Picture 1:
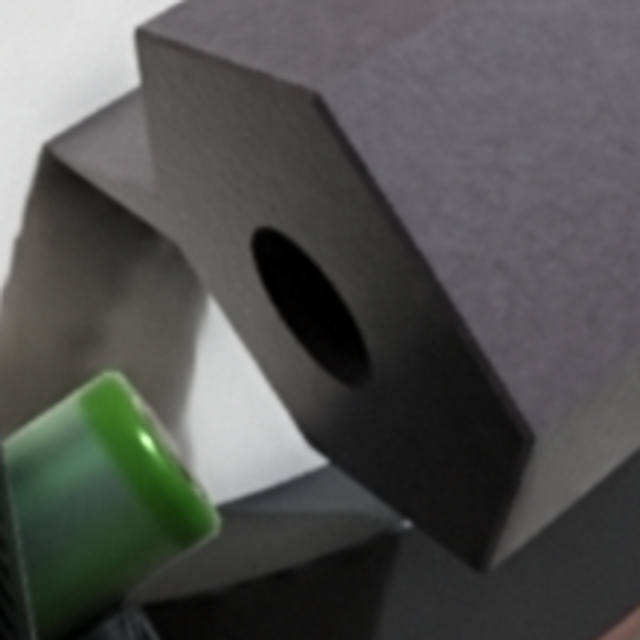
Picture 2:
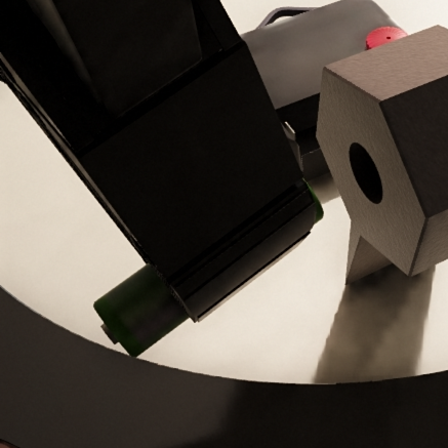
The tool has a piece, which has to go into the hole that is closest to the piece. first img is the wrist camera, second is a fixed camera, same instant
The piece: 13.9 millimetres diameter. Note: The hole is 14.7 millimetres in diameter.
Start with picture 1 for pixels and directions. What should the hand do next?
Swing the piece's rear end 14 degrees toward the viewer, pivoting on its leading end. Move the piece 2.5 mm toward the top of the picture and 3.1 mm away from the viewer. Then push it straight in.
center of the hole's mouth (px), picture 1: (309, 309)
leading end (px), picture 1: (172, 445)
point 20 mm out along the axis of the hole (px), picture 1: (93, 455)
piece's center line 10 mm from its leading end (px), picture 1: (57, 523)
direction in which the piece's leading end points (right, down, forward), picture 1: [0.82, -0.57, 0.03]
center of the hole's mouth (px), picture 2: (365, 173)
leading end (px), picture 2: (306, 189)
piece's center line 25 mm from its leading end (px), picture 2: (210, 260)
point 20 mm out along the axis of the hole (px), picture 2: (285, 207)
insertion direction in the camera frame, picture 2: [0.85, -0.38, 0.37]
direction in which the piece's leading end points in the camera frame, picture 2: [0.77, -0.59, 0.25]
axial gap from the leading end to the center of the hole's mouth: 15.3 mm
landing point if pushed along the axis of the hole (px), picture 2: (368, 164)
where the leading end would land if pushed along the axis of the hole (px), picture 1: (339, 329)
